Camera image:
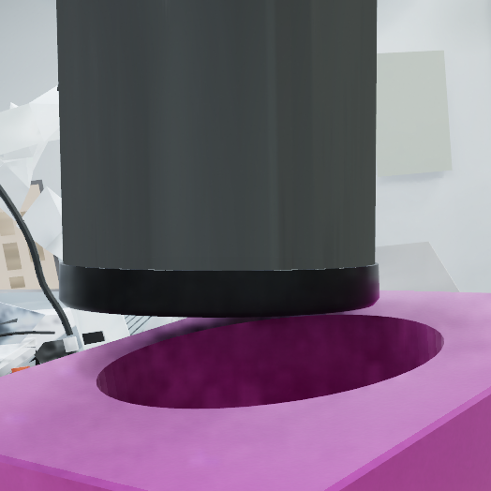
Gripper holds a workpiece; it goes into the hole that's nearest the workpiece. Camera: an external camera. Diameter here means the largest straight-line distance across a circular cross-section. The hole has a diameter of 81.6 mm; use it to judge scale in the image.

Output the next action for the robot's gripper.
Swing the workpiece's back end 7° left and 5° to the near side, pivoting on its bottom. Move the workpiece 10.2 mm right and 21.2 mm to the near side. Then slide it straight in.
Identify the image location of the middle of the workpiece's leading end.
(221, 301)
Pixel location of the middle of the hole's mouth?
(270, 353)
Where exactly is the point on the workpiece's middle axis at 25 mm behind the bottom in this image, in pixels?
(221, 202)
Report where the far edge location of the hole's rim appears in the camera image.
(262, 320)
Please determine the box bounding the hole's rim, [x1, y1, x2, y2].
[96, 314, 443, 408]
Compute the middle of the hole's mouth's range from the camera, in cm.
20.8 cm
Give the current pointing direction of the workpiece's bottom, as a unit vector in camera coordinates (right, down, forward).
[-0.01, 0.99, 0.15]
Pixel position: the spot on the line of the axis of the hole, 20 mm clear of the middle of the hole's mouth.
(260, 270)
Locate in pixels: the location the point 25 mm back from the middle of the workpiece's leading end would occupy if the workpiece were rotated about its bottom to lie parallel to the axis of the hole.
(208, 203)
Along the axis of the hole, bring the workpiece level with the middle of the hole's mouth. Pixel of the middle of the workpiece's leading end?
(227, 339)
